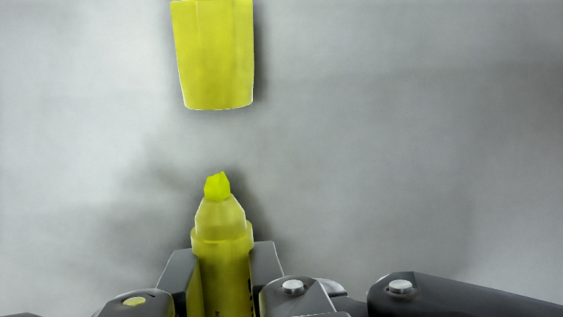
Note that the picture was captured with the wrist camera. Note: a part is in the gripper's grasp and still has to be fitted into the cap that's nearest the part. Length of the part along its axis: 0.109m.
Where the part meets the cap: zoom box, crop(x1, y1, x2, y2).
crop(60, 57, 320, 317)
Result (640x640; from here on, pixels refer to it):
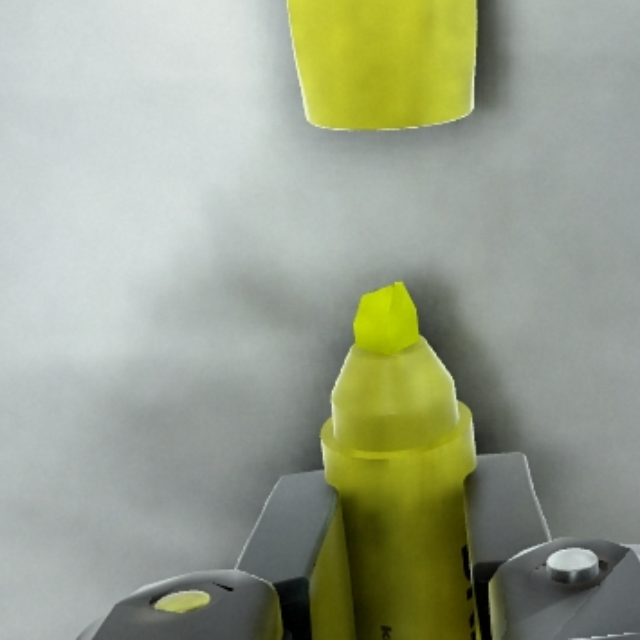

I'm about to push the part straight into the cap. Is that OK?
Yes. It's lined up and straight, so push it straight in.
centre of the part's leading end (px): (384, 280)
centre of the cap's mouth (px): (390, 114)
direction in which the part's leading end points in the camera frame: [-0.06, -0.96, -0.28]
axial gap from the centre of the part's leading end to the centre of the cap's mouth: 16.7 mm
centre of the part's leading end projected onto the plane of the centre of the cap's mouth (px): (370, 116)
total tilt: 2 deg
